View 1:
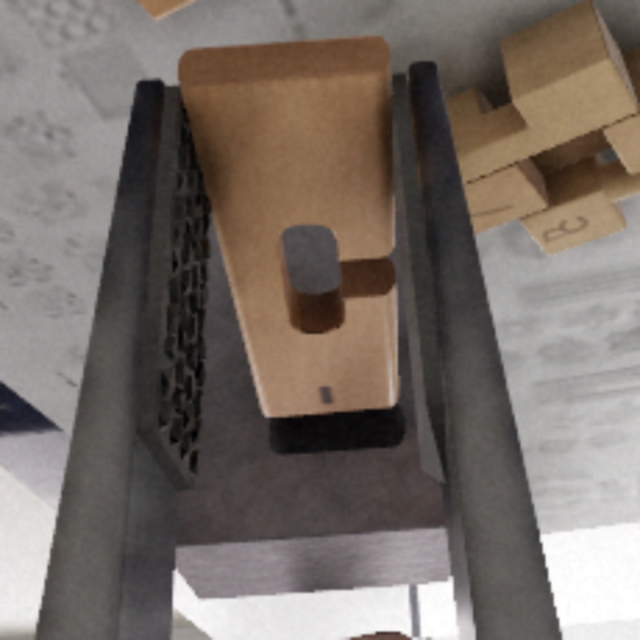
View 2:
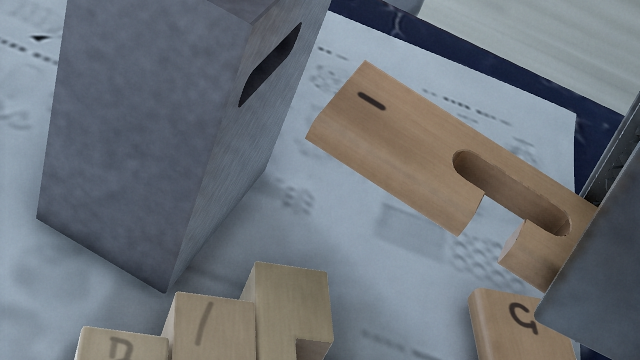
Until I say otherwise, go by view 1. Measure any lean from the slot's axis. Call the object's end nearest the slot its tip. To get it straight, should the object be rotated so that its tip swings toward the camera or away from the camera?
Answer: Away from the camera
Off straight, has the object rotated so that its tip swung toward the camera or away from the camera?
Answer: Toward the camera
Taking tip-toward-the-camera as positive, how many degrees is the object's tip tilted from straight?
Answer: 3 degrees
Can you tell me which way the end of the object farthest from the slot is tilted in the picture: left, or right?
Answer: Right
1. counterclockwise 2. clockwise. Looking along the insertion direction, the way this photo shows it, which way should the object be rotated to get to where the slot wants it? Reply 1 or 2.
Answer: 2
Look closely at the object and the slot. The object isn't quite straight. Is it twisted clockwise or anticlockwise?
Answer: anticlockwise
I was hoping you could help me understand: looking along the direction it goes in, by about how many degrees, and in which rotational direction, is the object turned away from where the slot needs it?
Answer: 2° counterclockwise
